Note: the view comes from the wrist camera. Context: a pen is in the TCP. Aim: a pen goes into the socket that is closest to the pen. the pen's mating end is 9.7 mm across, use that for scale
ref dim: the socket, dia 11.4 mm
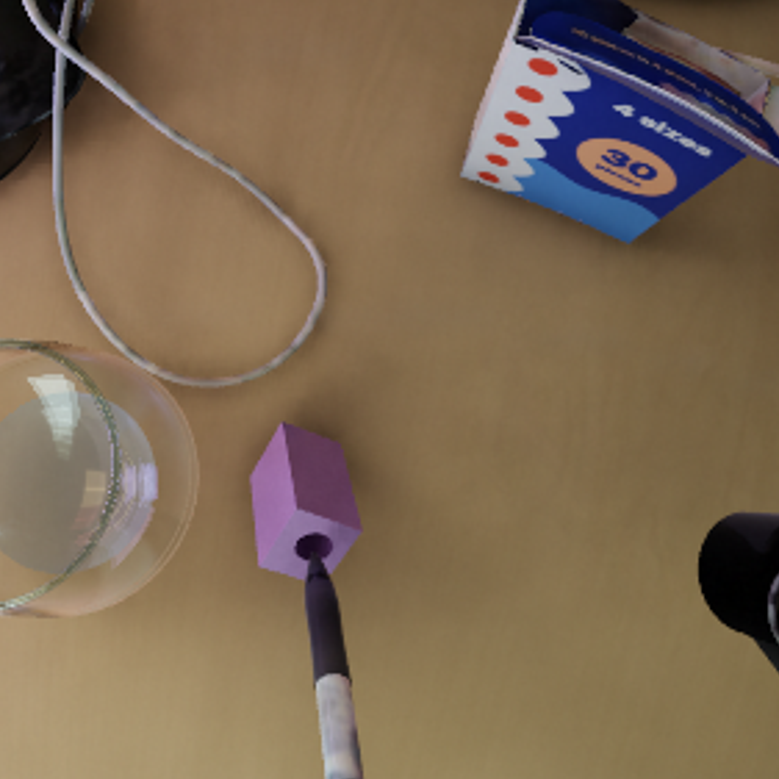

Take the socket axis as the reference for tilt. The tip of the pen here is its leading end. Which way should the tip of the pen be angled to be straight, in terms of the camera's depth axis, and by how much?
Away from the camera, 2°
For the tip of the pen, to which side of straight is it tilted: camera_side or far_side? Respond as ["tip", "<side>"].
["tip", "camera_side"]
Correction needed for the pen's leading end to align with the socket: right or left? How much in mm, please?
right, 0.2 mm
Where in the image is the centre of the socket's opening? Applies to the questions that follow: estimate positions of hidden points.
(313, 547)
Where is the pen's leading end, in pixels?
(314, 552)
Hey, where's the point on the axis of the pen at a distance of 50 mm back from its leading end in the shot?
(333, 683)
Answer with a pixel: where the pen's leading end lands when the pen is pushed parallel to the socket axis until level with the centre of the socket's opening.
(313, 548)
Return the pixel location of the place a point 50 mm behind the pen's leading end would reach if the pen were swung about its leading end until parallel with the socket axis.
(333, 678)
